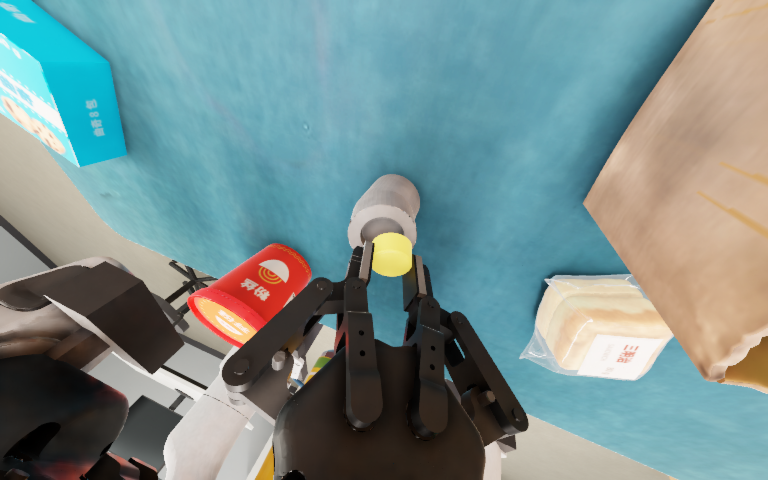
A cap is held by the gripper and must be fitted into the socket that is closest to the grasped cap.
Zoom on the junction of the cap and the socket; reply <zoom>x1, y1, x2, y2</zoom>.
<zoom>320, 170, 440, 290</zoom>
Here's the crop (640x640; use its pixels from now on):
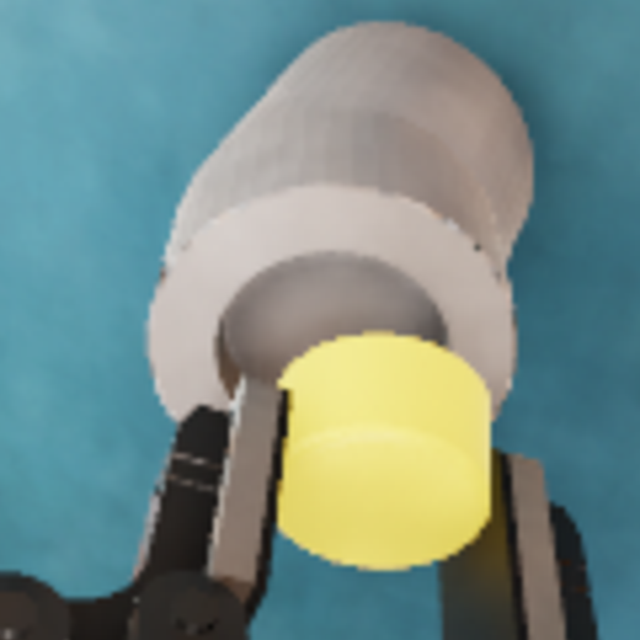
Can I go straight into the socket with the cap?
No. Tilt the cap's back end 3° right and 13° closer to the camera, pivoting on its leading end. Shift the cap 7.5 mm left. Then guide it straight in.
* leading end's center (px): (382, 410)
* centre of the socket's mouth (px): (332, 355)
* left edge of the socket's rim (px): (214, 355)
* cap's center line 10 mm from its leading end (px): (379, 464)
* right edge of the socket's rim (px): (450, 356)
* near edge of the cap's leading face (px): (382, 333)
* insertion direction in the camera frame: [0.01, -0.55, 0.83]
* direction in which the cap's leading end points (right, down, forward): [0.07, -0.72, 0.69]
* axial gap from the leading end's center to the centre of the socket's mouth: 17.5 mm
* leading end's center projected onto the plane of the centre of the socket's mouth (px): (380, 345)
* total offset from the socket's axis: 7.7 mm
